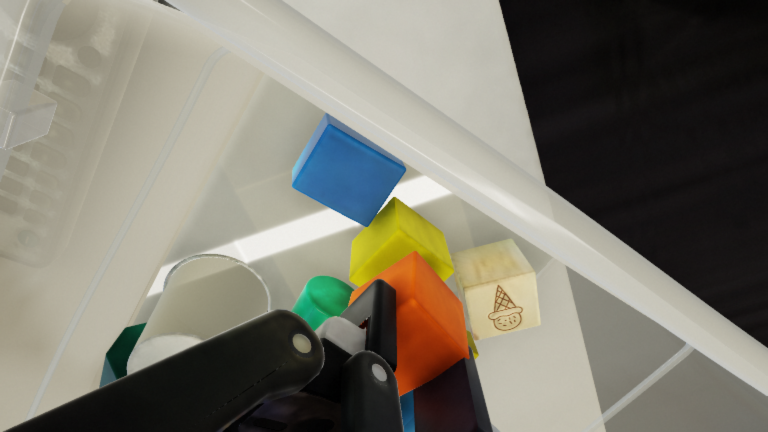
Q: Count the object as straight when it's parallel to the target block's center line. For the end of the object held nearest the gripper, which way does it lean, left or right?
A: left

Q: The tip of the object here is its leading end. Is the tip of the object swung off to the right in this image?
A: Yes.

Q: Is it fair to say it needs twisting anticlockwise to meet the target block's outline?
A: Yes

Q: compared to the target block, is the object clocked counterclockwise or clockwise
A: clockwise

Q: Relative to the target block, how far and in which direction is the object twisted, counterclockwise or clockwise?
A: It's twisted 10° clockwise.

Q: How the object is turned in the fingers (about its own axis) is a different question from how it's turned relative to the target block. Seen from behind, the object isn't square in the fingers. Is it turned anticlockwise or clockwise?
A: clockwise
